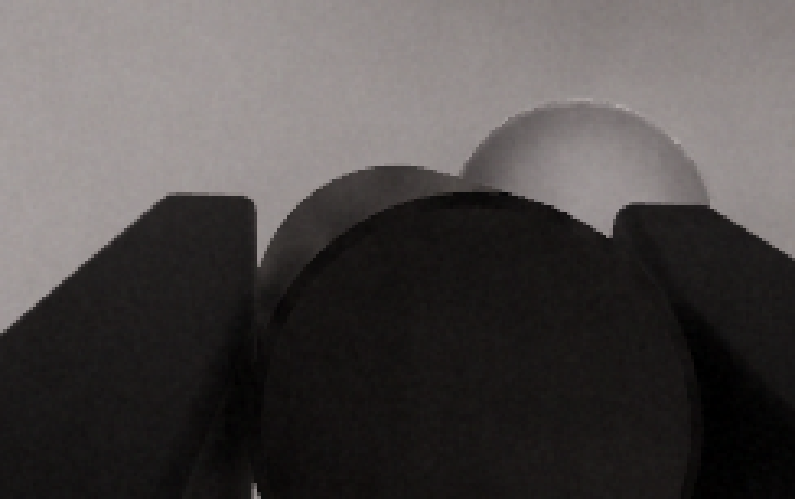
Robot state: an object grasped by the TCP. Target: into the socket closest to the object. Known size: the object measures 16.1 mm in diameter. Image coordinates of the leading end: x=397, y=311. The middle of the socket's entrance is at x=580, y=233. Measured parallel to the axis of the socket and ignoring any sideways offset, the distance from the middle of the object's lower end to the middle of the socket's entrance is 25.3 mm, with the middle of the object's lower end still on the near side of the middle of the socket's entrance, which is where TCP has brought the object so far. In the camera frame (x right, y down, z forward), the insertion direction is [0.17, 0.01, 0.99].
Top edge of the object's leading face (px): x=396, y=164
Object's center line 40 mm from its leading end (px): x=454, y=393
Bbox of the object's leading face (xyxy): [252, 164, 542, 459]
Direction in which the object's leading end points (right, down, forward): [0.01, 0.11, 0.99]
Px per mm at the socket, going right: 15.5
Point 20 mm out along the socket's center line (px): x=571, y=285
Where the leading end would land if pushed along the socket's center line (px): x=436, y=241

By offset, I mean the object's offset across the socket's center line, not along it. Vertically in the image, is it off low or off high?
Low

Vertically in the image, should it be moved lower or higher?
Higher

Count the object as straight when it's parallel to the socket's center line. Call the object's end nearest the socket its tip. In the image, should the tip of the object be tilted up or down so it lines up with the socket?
up

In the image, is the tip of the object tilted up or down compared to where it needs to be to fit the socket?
down

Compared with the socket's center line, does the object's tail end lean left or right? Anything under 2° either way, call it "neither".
Right
